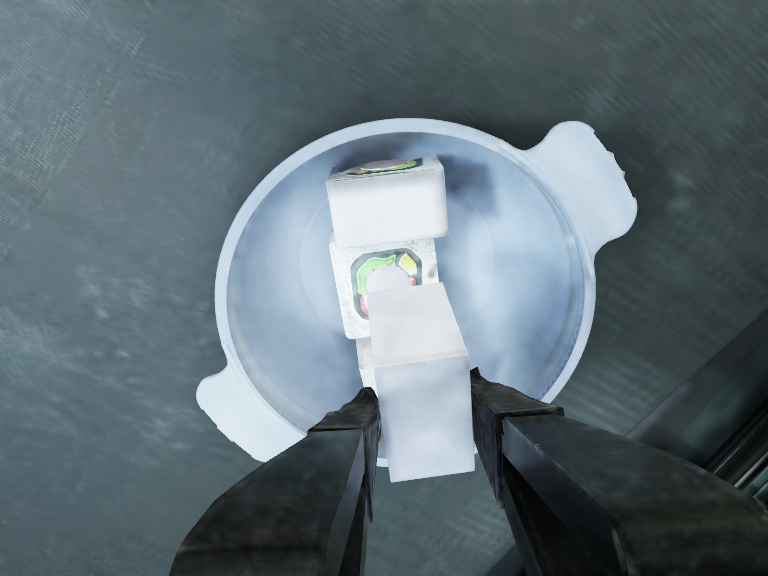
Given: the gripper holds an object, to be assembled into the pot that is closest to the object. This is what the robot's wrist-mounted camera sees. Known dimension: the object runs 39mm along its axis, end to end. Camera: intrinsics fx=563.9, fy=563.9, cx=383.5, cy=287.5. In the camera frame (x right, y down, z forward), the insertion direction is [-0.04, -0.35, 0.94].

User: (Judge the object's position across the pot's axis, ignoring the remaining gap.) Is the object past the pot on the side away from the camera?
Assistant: Yes
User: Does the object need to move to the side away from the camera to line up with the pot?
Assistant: No
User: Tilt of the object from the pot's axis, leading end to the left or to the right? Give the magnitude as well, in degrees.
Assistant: 0.2° left
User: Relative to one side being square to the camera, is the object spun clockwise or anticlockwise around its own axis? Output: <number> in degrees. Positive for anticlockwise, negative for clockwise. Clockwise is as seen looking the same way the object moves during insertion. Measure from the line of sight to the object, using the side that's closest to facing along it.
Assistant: -4.6
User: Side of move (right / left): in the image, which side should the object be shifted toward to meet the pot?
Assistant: Right
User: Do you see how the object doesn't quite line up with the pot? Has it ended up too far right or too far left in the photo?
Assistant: It's ended up too far left.
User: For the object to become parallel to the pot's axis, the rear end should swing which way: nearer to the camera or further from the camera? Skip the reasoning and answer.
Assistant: nearer
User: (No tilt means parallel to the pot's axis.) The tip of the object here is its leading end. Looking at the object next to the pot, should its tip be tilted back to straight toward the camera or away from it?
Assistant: Its tip should be tilted back away from the camera.
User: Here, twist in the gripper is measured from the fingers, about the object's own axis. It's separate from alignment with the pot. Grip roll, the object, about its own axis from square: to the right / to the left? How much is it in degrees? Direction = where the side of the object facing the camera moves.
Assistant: 3.3° left
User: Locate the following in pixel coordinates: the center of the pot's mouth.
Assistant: x=406, y=313
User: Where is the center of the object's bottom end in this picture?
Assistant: x=409, y=338
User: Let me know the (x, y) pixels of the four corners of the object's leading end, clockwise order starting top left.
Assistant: x=366, y=289, x=441, y=279, x=449, y=382, x=380, y=391
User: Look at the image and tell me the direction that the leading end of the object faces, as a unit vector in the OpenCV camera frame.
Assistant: [-0.07, -0.46, 0.89]
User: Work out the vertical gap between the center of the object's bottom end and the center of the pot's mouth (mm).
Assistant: 11.6
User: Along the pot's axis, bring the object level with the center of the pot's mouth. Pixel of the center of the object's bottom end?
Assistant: x=406, y=322
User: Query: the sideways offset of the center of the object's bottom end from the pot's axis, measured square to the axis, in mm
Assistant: 3.2
